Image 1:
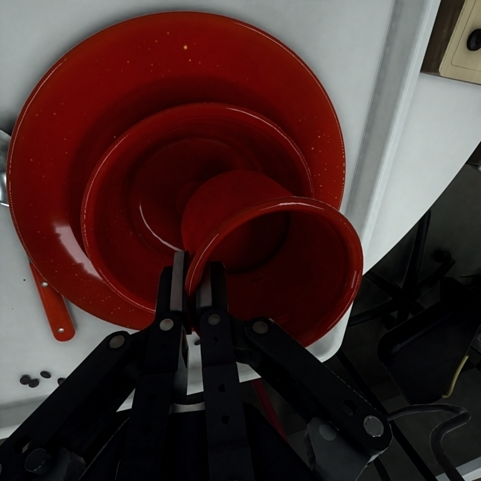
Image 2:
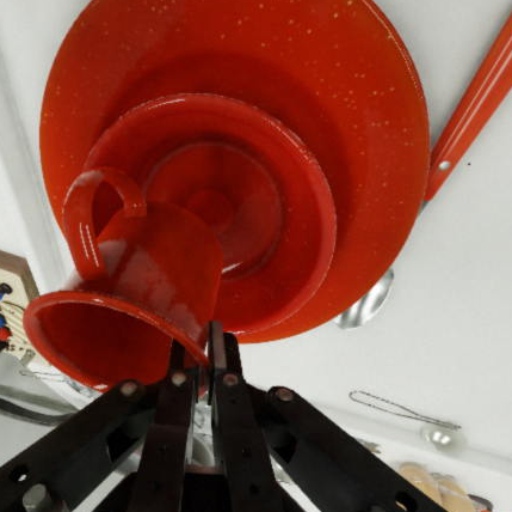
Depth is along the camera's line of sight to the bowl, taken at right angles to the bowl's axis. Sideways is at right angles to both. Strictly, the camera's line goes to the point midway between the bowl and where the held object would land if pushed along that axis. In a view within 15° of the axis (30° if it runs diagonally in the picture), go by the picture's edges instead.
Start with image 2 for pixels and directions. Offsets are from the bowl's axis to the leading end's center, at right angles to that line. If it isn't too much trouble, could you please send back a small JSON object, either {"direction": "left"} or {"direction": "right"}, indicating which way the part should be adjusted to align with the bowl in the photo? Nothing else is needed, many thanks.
{"direction": "right"}
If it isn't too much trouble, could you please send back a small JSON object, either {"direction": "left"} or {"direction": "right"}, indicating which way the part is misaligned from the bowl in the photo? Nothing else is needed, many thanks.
{"direction": "left"}
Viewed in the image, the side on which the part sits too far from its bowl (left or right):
Left
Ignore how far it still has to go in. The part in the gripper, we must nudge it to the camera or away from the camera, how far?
To the camera, 9.6 mm.
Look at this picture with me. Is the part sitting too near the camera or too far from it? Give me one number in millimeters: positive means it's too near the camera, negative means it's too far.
-9.6 mm
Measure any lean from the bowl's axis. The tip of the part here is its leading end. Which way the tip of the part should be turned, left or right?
It should be turned to the right.
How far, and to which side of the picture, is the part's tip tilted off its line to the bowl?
4° to the left
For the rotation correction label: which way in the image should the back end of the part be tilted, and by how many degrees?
Left, 4°
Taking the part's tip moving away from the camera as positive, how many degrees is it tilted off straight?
-3°
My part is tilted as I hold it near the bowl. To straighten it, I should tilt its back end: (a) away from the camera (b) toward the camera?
b
